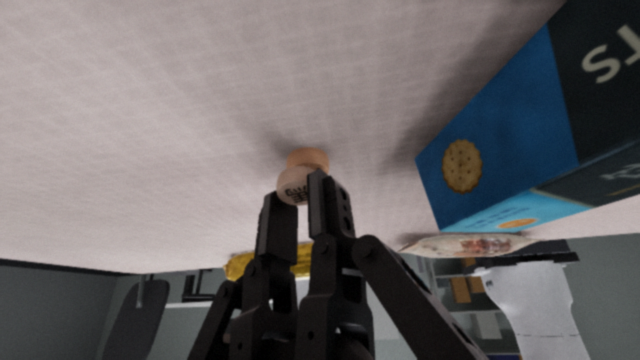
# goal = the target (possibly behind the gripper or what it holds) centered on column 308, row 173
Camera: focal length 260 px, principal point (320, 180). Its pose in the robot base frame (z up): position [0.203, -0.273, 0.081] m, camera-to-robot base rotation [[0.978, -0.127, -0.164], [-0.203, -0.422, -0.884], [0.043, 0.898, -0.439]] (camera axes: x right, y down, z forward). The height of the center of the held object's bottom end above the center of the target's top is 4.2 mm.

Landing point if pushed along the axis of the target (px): (299, 172)
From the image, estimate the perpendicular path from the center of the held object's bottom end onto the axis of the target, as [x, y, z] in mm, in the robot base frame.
[4.8, -1.9, 0.0]
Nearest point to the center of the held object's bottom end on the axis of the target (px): (308, 179)
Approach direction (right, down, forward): [-0.04, -0.90, 0.44]
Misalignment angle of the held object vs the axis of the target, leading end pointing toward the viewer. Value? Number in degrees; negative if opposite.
-12
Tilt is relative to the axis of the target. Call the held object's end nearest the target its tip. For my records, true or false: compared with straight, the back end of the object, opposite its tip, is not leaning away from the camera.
True
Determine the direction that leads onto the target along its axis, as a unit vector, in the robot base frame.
[0.00, 0.00, -1.00]
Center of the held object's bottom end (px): (299, 179)
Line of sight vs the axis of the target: 62°
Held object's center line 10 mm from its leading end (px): (299, 193)
